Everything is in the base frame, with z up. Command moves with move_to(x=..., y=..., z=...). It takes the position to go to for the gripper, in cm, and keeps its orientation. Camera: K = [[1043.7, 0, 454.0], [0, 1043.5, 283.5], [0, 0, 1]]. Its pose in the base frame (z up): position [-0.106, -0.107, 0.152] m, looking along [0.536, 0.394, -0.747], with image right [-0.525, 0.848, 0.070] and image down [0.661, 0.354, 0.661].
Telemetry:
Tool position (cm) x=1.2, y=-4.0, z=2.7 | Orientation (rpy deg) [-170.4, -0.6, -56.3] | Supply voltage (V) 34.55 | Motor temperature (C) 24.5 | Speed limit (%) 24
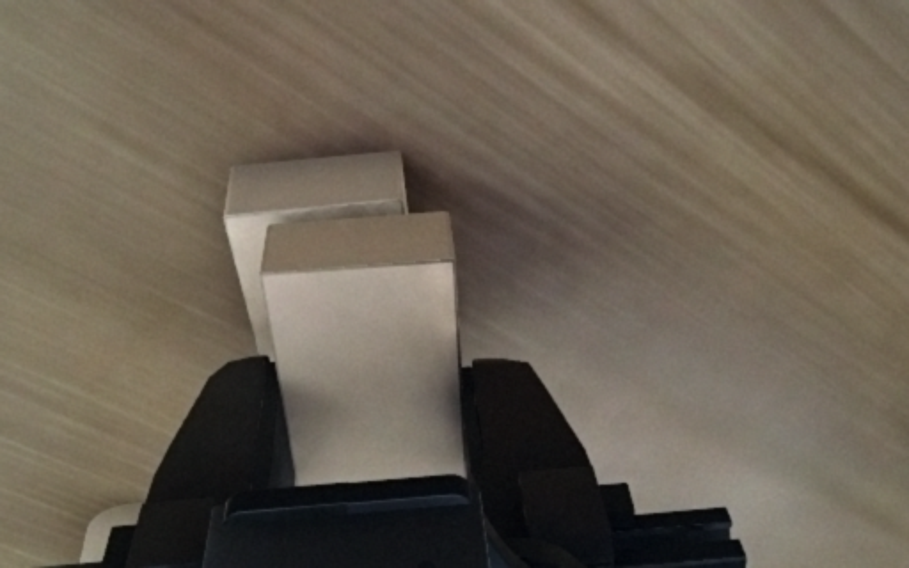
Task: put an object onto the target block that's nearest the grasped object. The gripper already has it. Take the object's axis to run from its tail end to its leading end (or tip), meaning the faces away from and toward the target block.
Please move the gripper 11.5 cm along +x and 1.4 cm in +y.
move_to(x=12.7, y=-2.6, z=2.7)

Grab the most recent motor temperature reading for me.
24.5 C

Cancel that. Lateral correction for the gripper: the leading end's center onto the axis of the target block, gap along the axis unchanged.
move_to(x=1.5, y=-4.6, z=2.7)
